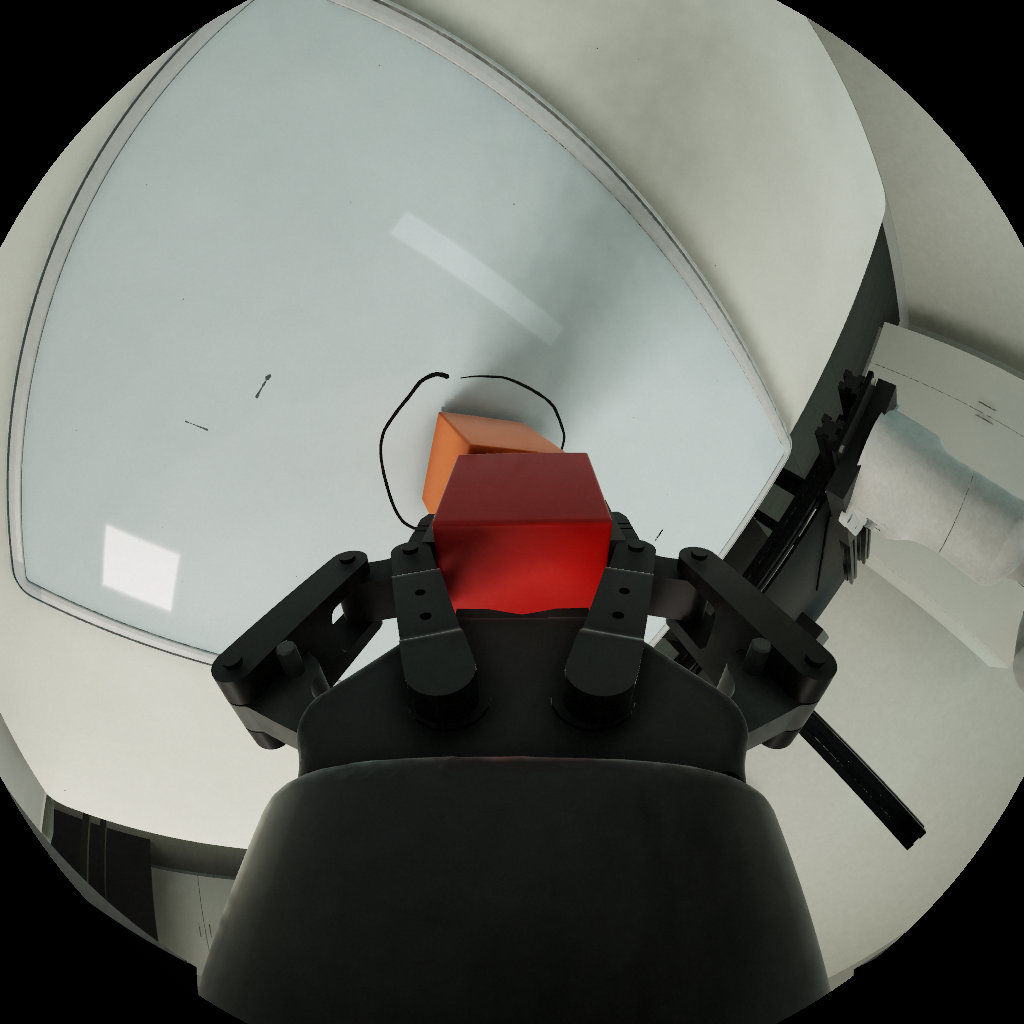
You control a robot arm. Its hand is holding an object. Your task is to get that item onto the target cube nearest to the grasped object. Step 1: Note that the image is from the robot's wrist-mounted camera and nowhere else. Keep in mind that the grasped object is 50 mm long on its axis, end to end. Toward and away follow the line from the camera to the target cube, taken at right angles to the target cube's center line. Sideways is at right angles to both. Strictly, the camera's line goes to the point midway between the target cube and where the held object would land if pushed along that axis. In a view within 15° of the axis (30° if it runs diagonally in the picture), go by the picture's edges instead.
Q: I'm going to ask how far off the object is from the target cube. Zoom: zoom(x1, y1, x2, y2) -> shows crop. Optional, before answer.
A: zoom(410, 390, 720, 700)
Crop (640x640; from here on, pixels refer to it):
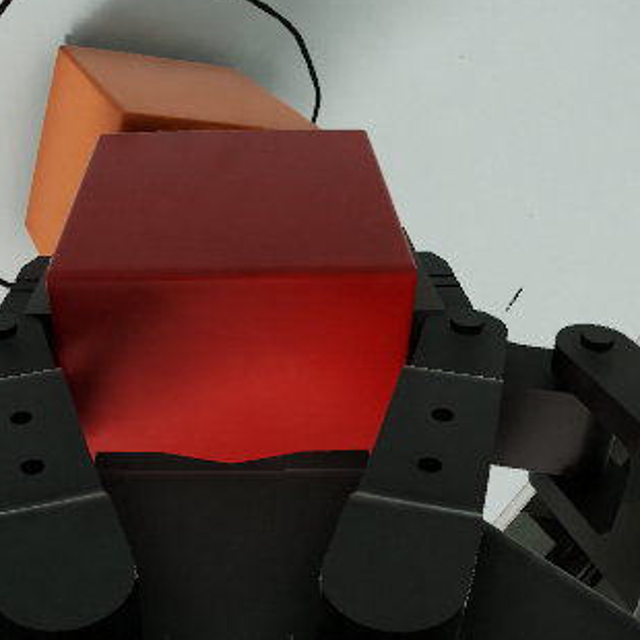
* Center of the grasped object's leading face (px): [234, 245]
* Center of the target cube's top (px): [208, 235]
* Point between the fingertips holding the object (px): [234, 283]
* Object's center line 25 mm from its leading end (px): [234, 318]
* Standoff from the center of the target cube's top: 13 mm
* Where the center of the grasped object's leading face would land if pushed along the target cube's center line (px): [208, 216]
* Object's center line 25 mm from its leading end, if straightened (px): [296, 312]
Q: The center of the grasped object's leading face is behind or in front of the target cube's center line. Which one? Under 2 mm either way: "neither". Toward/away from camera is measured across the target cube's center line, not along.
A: In front
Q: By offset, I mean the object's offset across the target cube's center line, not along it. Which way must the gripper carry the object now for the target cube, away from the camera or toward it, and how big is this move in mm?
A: Away from the camera, 4 mm.
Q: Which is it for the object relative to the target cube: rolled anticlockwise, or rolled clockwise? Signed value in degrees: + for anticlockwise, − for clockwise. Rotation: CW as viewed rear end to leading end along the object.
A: 17
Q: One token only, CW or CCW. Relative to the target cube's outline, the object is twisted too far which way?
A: CCW
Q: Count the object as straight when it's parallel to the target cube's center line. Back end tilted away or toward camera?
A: toward
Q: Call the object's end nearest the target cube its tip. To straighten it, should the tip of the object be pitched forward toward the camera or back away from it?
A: The tip should be pitched forward toward the camera.
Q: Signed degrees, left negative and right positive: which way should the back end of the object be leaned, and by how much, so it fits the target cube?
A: +20°
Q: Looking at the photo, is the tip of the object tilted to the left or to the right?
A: To the right.
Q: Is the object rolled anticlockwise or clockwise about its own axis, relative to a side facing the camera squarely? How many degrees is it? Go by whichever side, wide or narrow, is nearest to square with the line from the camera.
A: 1 degree anticlockwise
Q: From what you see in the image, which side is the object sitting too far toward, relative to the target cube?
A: The right
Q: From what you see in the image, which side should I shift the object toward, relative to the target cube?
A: The left
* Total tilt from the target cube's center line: 26 degrees
